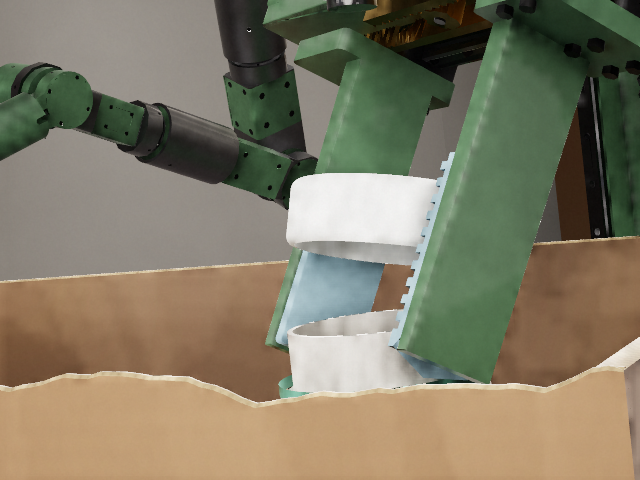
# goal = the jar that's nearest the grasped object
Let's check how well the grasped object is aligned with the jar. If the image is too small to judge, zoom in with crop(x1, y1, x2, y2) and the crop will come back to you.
crop(230, 110, 600, 480)
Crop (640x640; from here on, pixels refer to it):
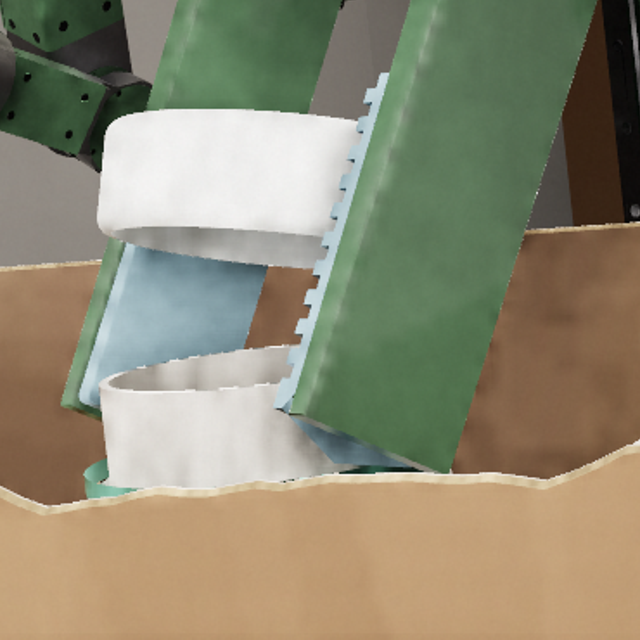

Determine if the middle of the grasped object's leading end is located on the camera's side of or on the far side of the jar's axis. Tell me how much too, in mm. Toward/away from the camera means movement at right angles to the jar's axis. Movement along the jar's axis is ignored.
Far side, 4 mm

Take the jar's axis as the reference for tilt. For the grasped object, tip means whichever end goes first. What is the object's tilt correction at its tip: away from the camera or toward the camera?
The tip needs 10° away from the camera.

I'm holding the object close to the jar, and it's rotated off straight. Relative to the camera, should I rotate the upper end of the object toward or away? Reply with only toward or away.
toward

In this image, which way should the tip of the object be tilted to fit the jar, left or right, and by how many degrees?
Right, 12 degrees

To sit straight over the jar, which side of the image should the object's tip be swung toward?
Right

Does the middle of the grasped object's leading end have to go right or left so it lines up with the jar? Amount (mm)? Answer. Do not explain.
Left, 5 mm

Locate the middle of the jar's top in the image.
[253, 366]

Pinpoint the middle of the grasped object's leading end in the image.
[277, 250]

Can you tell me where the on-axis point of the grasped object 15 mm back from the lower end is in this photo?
[287, 143]

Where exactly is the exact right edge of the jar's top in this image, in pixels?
[410, 348]

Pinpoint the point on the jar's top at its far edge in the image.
[252, 348]

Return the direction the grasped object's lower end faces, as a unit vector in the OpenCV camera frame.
[-0.10, 0.99, -0.11]

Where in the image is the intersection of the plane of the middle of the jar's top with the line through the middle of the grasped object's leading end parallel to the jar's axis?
[289, 358]

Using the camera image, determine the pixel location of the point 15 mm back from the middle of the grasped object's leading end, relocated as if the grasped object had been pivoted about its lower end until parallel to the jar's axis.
[264, 142]

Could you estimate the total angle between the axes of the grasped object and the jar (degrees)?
16°
